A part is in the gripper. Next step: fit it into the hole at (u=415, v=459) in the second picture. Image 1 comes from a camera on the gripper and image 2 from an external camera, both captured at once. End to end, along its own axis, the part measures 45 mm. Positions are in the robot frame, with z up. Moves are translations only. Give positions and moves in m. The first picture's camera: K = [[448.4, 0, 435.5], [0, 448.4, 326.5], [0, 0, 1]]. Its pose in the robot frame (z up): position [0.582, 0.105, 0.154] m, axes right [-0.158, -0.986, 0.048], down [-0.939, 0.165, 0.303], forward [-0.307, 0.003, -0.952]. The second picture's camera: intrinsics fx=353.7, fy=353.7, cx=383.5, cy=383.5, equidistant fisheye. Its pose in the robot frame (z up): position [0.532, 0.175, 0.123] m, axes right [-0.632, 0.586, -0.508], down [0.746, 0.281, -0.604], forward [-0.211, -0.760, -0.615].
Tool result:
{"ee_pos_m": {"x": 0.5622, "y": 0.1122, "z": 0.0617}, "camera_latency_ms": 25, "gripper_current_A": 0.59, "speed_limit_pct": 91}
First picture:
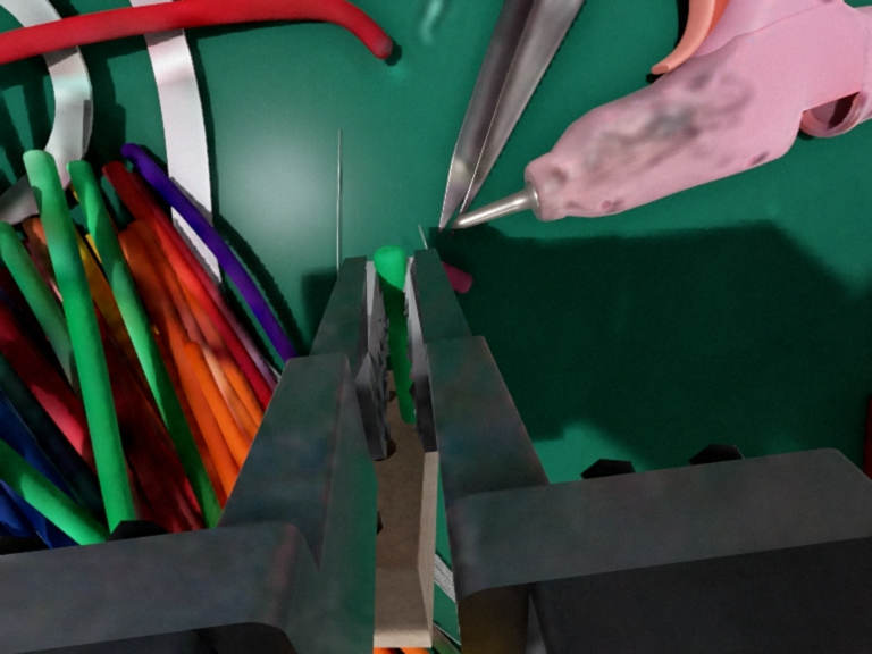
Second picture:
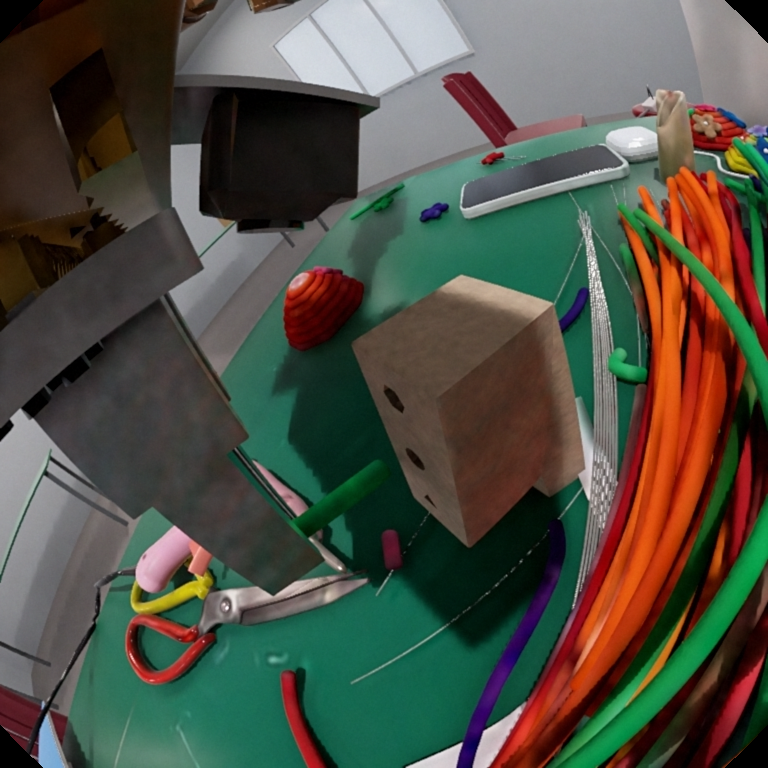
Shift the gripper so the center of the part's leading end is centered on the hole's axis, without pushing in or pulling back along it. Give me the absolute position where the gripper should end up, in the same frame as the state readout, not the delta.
{"x": 0.5616, "y": 0.1208, "z": 0.0664}
